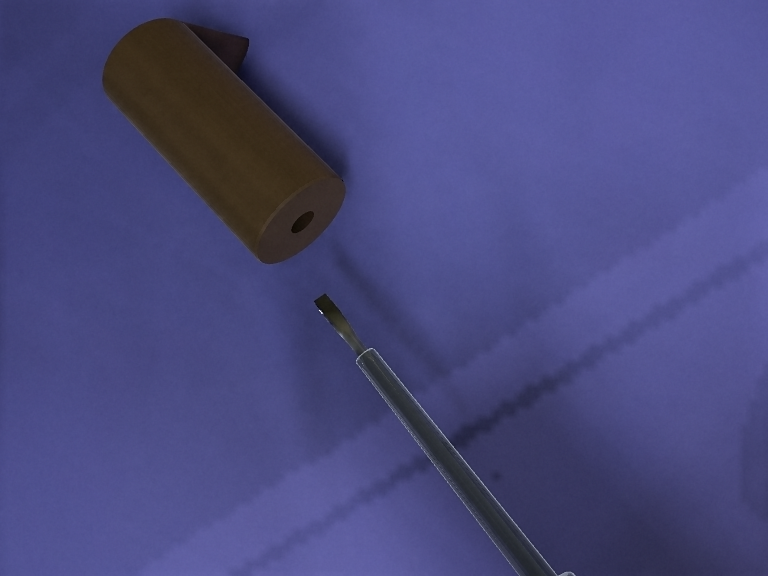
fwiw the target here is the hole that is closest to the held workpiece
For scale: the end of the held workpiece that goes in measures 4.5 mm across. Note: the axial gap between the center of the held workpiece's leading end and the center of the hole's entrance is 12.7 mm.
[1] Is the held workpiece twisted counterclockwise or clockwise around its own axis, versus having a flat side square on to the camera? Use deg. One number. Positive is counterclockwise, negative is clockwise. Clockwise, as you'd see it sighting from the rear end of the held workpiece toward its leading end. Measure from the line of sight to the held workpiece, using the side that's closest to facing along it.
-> -12
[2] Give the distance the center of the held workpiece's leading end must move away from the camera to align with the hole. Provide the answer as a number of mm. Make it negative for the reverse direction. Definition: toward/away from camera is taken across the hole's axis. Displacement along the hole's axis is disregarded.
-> -2.6
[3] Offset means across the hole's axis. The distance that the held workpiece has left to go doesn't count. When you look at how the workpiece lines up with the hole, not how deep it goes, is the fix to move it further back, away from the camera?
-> No
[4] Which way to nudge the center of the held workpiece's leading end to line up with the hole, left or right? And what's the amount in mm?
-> 7.8 mm right
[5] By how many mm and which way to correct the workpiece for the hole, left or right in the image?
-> 7.8 mm right
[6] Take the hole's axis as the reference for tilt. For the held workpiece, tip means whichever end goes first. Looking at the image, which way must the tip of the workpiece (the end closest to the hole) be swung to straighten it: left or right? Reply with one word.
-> left
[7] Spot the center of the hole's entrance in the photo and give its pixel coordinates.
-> (302, 222)
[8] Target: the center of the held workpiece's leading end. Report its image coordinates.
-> (319, 297)
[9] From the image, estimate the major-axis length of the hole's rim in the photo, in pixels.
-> 29
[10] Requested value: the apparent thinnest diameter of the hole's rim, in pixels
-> 12
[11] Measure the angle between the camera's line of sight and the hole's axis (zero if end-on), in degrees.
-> 66
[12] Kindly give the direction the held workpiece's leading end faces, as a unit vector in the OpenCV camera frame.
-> [-0.61, -0.74, 0.27]
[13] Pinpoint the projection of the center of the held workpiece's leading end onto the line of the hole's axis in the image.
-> (345, 266)
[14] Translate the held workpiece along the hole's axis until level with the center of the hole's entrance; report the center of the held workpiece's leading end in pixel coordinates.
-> (277, 253)
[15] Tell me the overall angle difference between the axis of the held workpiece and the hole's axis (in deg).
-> 5
